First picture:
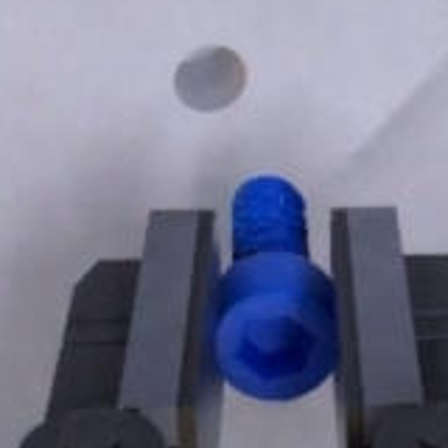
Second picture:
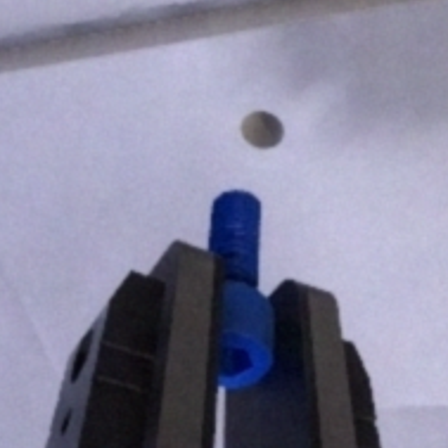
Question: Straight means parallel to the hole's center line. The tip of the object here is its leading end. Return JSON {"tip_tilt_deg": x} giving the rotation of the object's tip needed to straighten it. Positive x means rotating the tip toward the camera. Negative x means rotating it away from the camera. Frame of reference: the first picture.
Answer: {"tip_tilt_deg": 6}
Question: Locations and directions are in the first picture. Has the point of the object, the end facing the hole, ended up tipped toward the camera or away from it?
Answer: Away from it
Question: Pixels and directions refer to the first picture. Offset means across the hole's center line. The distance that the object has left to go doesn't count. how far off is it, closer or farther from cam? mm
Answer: farther, 2.7 mm
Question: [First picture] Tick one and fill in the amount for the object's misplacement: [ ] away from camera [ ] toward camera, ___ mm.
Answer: Away from camera, 2.7 mm
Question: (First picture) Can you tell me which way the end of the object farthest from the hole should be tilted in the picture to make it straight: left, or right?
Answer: Right
